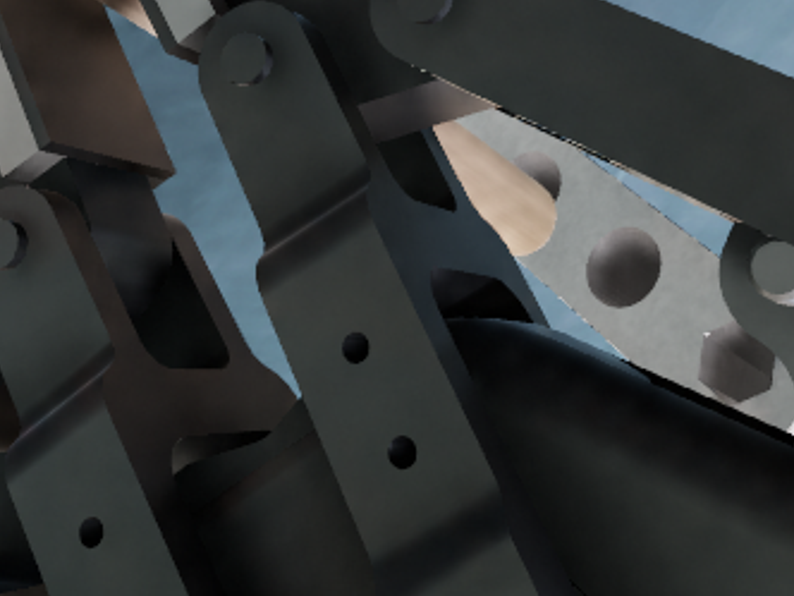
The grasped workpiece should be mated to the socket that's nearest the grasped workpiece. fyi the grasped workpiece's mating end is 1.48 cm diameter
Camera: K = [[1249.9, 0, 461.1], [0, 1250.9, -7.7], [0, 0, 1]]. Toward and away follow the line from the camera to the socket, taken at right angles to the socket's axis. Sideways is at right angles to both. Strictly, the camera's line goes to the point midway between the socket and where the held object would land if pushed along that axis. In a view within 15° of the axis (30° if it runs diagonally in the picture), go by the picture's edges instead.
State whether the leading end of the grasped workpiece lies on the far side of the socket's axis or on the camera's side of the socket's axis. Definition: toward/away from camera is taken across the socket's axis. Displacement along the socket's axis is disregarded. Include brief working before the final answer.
Leading end at (526, 222), socket at (623, 266)
Gap along the axis ≈ 29.7 mm
Pushed straight in, it lands at (596, 267)
Its miss has a component of 21.7 px away from the camera
Scale that way ≈ 4.19 px/mm
Offset = 21.7 / 4.19 = 5.2 mm
So: far side
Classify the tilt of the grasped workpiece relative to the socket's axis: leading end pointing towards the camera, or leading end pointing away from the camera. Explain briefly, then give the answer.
If it were straight, the grasped workpiece would be seen about 36° from end-on
It's seen about 32° from end-on
Its tail end leans 36 - 32 = 4° towards the camera, so its leading end points away from the camera
So: away
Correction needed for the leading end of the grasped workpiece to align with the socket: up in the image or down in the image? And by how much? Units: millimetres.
up, 3.2 mm
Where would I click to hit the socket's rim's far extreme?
(593, 247)
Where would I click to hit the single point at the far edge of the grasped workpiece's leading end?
(501, 205)
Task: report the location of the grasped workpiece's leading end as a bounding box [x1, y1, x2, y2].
[494, 187, 559, 257]
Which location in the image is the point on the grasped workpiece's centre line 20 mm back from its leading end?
(477, 188)
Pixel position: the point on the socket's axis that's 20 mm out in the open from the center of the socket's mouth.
(578, 236)
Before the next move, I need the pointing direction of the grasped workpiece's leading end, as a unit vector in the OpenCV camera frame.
[0.48, 0.44, 0.76]
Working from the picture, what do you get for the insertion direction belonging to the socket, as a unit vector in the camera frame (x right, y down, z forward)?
[0.53, 0.45, 0.71]
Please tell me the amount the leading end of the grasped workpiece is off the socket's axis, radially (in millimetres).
6.1 mm
